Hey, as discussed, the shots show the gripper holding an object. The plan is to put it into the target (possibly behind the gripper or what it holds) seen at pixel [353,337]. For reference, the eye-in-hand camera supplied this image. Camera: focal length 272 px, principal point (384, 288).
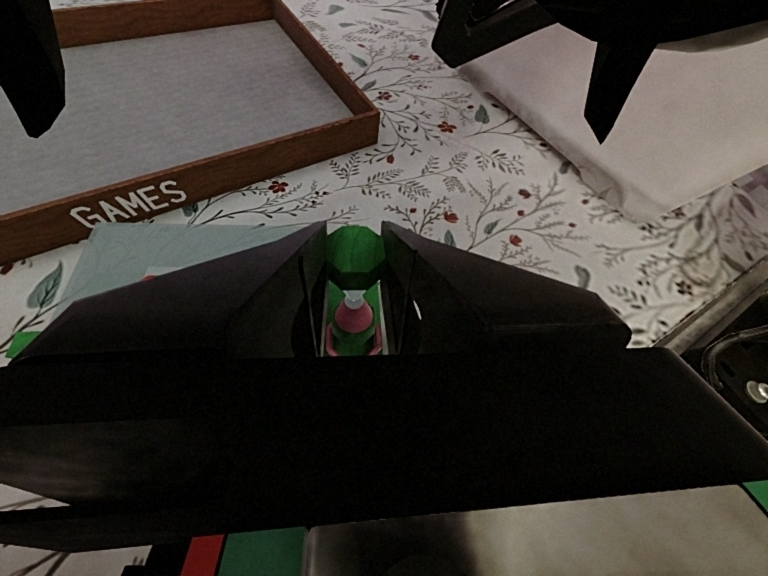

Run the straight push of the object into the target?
No. Tilt the object's back end 8 degrees toward the viewer, pivoting on its leading end. Shift the object 2.3 mm toward the viewer. Then push it straight in.

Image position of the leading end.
(353, 326)

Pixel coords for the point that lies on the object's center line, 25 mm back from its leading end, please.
(354, 302)

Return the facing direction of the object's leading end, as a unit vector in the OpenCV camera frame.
[-0.10, 0.55, 0.83]

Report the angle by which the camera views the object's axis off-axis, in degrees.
25

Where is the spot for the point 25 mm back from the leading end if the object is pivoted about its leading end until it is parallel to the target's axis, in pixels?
(354, 310)

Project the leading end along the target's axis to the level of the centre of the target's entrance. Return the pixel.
(353, 333)
